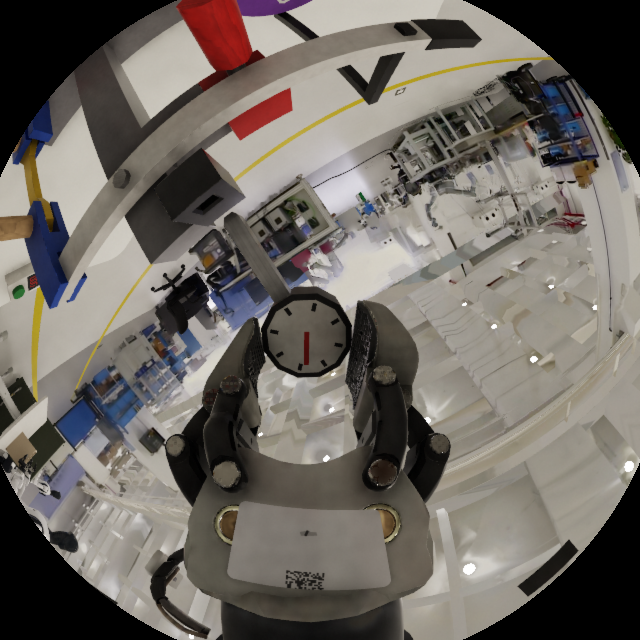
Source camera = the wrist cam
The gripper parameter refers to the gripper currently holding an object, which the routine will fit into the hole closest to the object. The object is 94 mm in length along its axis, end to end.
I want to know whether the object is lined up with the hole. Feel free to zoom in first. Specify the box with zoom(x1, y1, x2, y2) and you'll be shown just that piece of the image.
zoom(150, 160, 270, 280)
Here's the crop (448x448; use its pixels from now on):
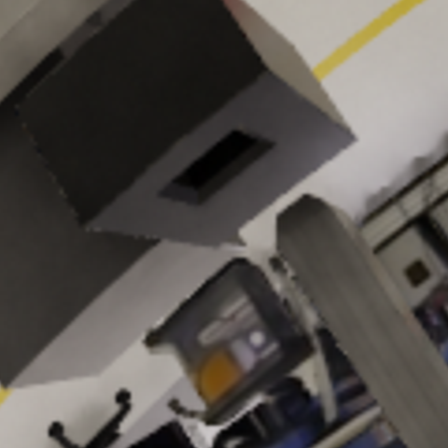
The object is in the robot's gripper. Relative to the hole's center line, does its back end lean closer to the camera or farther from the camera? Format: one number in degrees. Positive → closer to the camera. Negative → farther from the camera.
-0.4
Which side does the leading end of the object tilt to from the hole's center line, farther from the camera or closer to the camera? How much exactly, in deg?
Closer, 0.4°
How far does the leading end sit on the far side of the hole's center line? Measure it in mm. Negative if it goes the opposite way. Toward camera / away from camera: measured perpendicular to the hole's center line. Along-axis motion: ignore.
9
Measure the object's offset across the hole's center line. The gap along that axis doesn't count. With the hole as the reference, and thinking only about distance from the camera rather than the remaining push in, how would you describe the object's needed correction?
Closer to the camera
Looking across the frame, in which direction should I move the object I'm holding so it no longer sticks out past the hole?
To the left.
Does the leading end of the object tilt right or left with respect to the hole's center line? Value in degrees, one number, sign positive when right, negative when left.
0.7
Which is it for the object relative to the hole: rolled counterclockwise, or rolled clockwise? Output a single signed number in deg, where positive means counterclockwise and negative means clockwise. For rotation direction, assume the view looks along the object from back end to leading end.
0.8
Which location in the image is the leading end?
(296, 205)
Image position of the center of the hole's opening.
(217, 167)
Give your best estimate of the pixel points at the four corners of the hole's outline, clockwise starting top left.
(160, 192), (238, 128), (272, 146), (200, 203)
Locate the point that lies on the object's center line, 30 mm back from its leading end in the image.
(415, 386)
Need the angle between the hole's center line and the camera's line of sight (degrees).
68.4°
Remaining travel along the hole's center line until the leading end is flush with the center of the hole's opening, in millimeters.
8 mm
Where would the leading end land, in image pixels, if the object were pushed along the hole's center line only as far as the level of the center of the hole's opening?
(267, 161)
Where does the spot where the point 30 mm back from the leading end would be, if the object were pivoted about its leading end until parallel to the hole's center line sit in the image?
(417, 385)
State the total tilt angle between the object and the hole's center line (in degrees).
0.8°
